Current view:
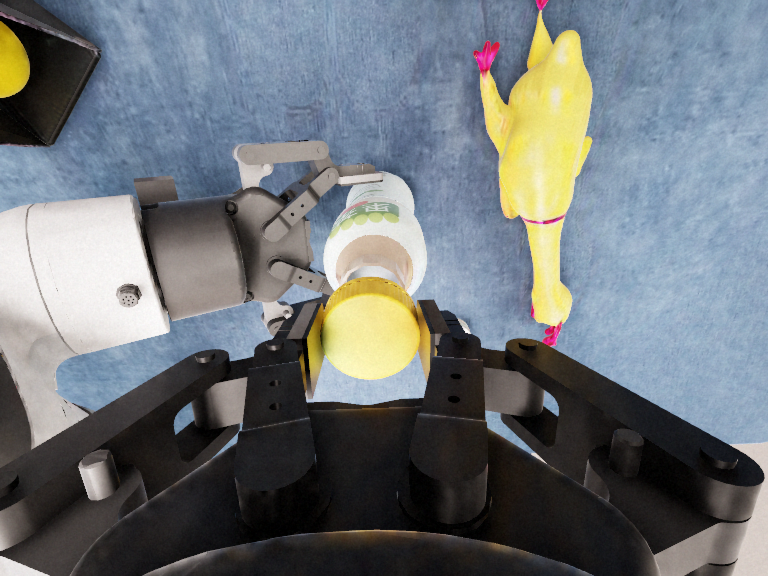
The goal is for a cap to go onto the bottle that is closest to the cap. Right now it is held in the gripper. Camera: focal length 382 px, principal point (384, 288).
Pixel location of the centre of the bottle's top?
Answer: (372, 293)

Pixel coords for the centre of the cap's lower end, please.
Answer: (370, 318)

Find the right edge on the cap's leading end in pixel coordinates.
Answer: (416, 320)

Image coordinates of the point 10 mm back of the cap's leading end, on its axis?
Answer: (370, 330)

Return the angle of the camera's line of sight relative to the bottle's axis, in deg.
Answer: 25

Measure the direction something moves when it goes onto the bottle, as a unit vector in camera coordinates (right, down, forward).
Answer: [-0.01, -0.41, 0.91]

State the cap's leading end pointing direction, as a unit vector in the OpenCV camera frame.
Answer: [-0.02, -0.40, 0.91]

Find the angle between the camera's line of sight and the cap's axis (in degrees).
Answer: 28

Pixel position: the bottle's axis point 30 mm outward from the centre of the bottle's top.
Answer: (371, 323)

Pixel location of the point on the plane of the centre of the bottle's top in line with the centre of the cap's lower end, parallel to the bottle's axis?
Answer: (372, 288)

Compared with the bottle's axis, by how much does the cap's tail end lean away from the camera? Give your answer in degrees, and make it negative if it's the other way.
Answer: 0

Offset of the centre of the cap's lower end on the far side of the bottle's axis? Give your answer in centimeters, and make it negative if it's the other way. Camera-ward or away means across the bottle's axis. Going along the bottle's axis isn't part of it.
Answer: -0.31

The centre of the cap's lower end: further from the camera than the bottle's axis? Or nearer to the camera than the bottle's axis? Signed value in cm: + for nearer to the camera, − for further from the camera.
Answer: 0.31
